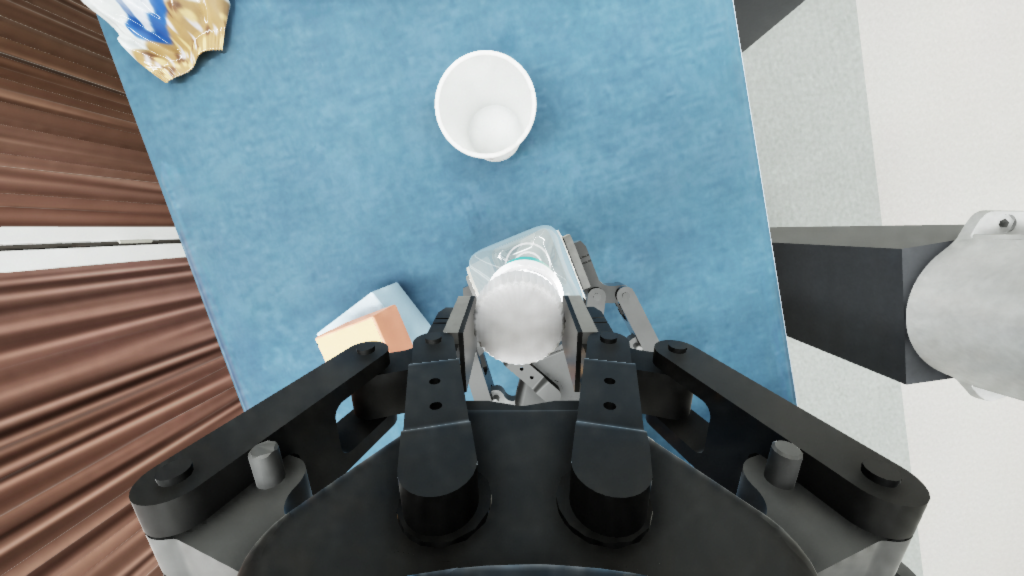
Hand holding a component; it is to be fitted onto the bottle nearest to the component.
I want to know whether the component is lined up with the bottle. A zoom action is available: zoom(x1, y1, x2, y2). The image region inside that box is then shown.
zoom(440, 270, 570, 400)
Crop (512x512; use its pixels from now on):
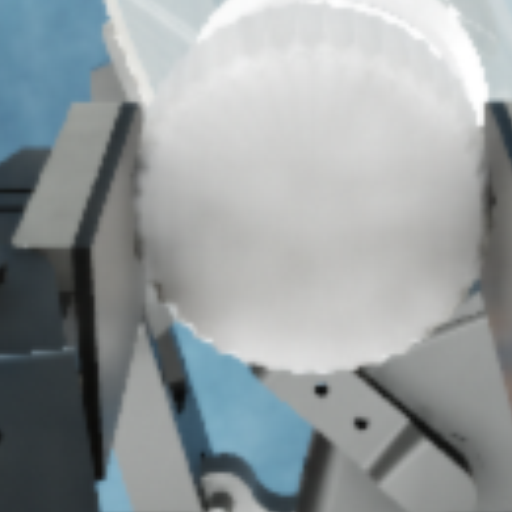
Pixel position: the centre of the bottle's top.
(330, 136)
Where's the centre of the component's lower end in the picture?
(311, 163)
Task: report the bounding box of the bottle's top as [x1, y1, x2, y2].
[195, 1, 466, 267]
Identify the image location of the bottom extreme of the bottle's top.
(329, 270)
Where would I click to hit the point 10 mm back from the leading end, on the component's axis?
(311, 203)
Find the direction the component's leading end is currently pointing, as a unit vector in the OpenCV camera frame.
[0.02, -0.35, 0.94]
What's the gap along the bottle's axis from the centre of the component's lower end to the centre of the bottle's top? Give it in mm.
Hard to tell from nearly end-on: probably 0 to 12 mm. A side view would help.
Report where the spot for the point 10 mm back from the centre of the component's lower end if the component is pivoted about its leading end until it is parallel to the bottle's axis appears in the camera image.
(308, 183)
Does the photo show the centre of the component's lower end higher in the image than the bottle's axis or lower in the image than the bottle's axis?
lower
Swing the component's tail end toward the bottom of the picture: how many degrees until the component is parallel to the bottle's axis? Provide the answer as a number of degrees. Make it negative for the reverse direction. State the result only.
-12
